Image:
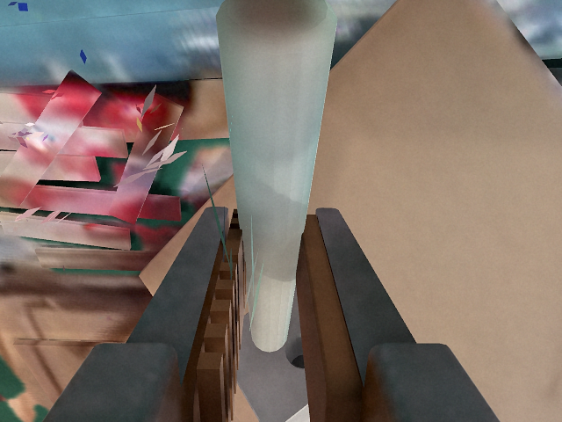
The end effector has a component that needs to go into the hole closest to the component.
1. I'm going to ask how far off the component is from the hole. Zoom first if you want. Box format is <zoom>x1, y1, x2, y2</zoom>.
<zoom>190, 240, 330, 380</zoom>
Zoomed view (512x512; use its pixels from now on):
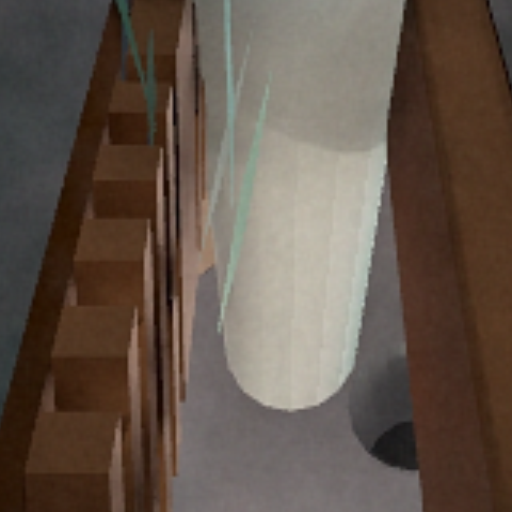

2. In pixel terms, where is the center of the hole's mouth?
(411, 404)

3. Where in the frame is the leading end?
(291, 345)

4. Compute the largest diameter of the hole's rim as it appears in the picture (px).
130

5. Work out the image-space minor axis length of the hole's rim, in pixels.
126

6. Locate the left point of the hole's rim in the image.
(348, 418)

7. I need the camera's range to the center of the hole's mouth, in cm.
13.4 cm

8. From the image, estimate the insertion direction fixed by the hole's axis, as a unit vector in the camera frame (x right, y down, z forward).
[0.08, 0.61, 0.79]

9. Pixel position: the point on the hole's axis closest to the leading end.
(404, 341)

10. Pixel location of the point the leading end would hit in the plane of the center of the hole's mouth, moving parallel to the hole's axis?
(308, 406)

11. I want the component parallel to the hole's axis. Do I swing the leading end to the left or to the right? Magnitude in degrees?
5.5 degrees right

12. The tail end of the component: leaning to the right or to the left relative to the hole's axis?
right

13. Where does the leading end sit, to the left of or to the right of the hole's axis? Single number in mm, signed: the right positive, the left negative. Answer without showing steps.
-9.0

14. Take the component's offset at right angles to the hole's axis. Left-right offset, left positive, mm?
9.0 mm

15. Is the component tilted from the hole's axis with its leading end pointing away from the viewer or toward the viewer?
away

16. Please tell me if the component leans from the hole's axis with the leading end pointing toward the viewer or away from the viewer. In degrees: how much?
5.7 degrees away
